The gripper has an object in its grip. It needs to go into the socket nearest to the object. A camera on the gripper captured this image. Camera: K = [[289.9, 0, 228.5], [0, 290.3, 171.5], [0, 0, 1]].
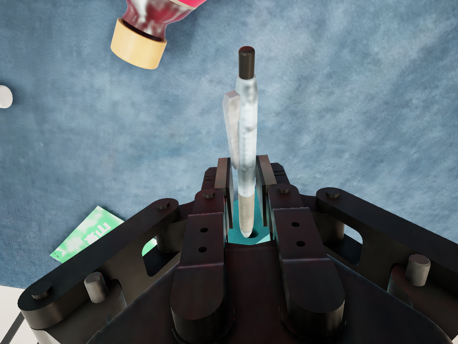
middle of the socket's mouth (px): (250, 231)
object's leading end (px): (246, 235)
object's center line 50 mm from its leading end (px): (246, 195)
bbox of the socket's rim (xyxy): [242, 225, 259, 238]
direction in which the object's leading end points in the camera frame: [0.04, 0.65, 0.76]
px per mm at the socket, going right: 1.3
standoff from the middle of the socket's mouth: 1.8 mm
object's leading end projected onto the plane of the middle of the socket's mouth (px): (246, 236)
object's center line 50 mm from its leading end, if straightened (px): (242, 180)
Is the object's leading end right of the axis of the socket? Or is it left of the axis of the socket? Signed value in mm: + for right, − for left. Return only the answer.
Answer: -3.5
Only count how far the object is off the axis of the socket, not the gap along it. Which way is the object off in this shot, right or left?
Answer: It's off to the left.
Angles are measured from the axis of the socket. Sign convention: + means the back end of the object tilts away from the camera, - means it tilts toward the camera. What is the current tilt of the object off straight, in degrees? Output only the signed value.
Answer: -16
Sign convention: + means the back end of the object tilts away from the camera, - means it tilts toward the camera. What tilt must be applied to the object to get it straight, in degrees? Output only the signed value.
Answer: +16
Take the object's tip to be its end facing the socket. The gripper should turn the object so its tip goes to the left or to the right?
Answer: So the tip goes to the right.
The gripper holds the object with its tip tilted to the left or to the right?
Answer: The tip is tilted to the left.
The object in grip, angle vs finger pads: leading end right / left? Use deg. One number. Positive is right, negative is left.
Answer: -2
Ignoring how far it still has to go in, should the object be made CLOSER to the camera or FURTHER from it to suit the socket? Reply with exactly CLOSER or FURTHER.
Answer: FURTHER
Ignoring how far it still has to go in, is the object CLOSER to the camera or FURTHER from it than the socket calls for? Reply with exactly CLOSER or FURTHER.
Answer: CLOSER
